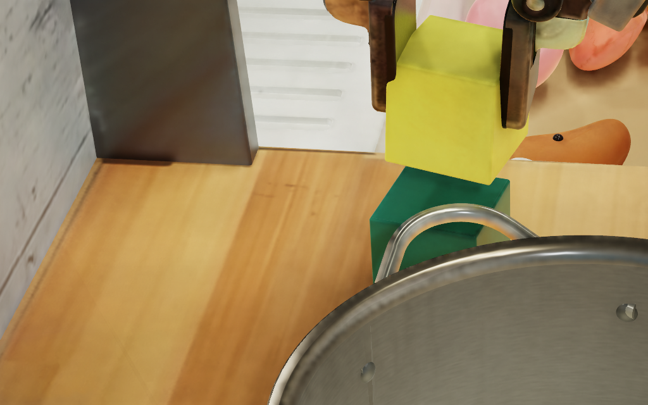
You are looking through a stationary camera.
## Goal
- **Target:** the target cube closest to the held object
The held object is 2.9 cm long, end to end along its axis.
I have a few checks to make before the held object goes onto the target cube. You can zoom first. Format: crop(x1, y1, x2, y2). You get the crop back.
crop(270, 0, 570, 300)
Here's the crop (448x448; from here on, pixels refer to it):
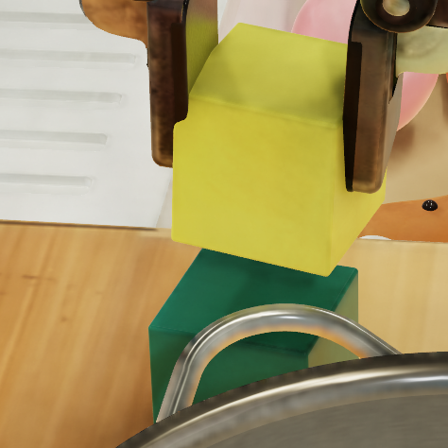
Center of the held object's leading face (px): [279, 221]
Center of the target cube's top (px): [254, 296]
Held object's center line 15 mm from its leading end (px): [282, 145]
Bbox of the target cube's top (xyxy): [145, 241, 360, 355]
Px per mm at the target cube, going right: 5.7
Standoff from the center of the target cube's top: 14.1 mm
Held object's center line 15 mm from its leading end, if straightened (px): [277, 146]
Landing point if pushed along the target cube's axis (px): [280, 289]

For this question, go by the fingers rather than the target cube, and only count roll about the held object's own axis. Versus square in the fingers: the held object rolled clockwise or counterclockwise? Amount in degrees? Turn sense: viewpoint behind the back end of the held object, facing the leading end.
9.3° clockwise

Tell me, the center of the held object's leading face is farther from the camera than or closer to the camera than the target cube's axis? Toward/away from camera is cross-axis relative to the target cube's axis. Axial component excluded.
Farther

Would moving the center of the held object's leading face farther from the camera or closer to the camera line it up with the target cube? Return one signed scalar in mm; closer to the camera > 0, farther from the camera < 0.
2.0

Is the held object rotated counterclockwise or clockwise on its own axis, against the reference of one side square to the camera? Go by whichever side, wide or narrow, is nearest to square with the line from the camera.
Clockwise

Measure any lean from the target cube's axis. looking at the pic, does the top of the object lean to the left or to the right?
right

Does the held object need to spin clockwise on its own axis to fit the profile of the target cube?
No

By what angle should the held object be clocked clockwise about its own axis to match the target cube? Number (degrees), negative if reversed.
-2.4

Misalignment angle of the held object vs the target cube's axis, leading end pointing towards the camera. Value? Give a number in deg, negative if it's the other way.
0.8
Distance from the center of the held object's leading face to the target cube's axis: 5.1 mm
